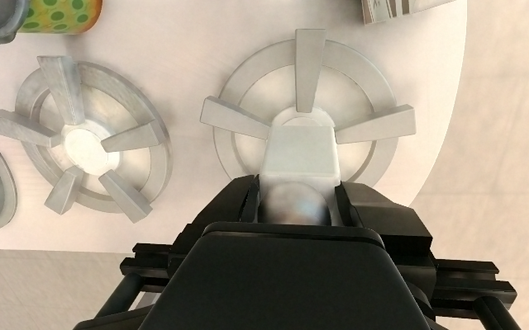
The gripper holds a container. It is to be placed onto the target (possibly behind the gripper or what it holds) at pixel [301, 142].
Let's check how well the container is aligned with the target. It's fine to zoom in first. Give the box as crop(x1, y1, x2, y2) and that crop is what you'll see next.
crop(180, 70, 360, 250)
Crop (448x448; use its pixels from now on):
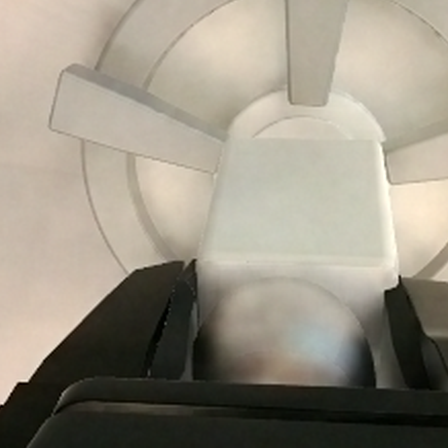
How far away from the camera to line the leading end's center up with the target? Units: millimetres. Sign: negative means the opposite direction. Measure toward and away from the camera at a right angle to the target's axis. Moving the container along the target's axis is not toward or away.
4.7
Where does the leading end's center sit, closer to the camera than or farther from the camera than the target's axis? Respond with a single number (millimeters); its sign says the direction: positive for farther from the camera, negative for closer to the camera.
-4.7
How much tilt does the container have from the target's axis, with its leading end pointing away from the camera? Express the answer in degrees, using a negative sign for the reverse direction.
2
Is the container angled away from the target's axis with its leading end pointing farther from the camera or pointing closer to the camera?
farther
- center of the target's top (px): [301, 180]
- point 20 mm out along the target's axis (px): [300, 207]
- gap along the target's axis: 33.5 mm
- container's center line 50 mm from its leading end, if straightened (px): [295, 332]
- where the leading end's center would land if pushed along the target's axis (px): [300, 164]
